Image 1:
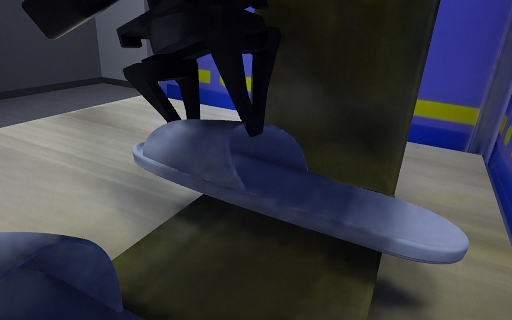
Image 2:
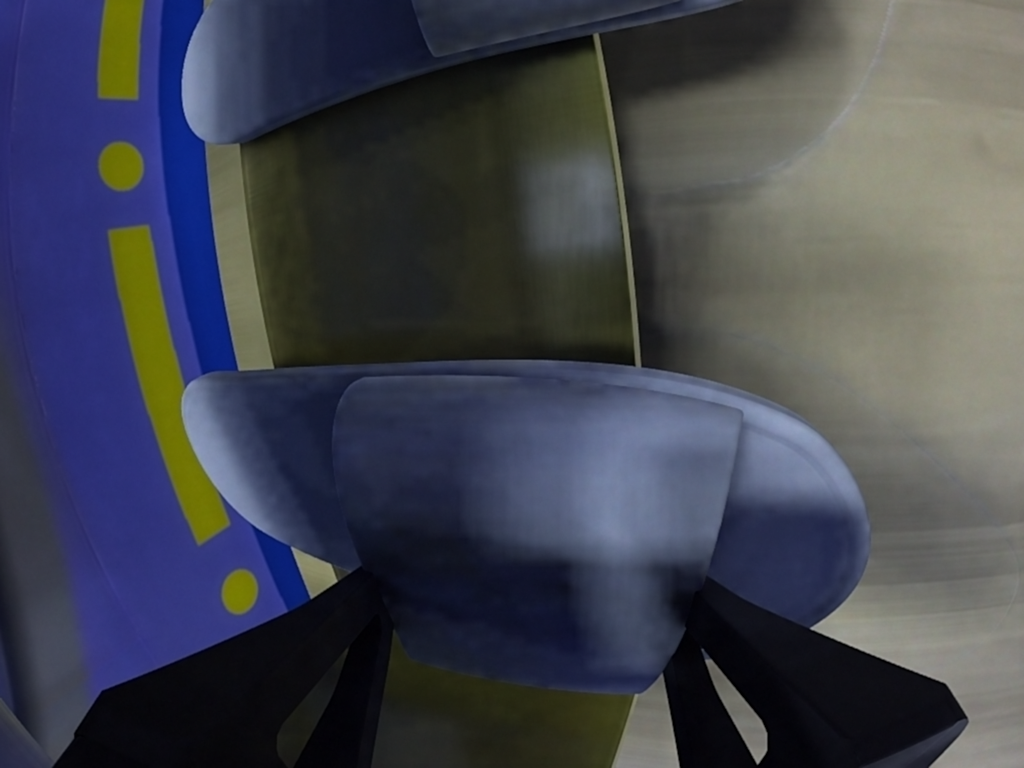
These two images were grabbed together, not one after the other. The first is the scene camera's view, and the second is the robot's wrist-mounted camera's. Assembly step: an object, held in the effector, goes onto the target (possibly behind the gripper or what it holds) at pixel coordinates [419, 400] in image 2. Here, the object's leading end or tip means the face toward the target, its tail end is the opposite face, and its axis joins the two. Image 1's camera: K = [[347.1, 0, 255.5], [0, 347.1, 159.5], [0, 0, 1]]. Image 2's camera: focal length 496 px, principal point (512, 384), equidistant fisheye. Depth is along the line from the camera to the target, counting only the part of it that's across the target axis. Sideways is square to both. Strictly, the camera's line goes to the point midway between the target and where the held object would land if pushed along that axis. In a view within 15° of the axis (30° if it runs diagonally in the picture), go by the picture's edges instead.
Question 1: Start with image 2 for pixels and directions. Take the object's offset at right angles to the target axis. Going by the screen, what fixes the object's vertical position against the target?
Bring it higher
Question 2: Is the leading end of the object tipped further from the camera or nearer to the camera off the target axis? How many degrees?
nearer, 7.4 degrees
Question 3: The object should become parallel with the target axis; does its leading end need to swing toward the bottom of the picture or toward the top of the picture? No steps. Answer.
down
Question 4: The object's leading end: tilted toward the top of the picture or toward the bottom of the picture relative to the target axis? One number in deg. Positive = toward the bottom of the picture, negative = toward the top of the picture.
-8.2
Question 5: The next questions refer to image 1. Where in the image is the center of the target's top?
(270, 234)
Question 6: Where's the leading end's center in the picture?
(275, 192)
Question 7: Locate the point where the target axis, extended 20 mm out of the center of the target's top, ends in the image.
(272, 210)
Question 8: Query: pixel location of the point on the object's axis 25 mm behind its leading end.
(281, 162)
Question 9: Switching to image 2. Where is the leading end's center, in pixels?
(427, 497)
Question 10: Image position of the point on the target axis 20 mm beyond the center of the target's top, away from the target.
(385, 420)
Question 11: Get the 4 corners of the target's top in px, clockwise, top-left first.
(239, 149), (591, 19), (642, 668), (345, 604)
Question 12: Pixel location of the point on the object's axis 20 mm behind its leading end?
(395, 537)
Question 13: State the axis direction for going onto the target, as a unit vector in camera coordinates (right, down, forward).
[0.38, -0.29, 0.88]
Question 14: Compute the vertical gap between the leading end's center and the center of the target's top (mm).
19 mm
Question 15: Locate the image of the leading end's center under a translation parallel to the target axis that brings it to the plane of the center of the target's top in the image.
(454, 472)
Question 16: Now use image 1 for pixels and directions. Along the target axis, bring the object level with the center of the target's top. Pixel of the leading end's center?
(273, 213)
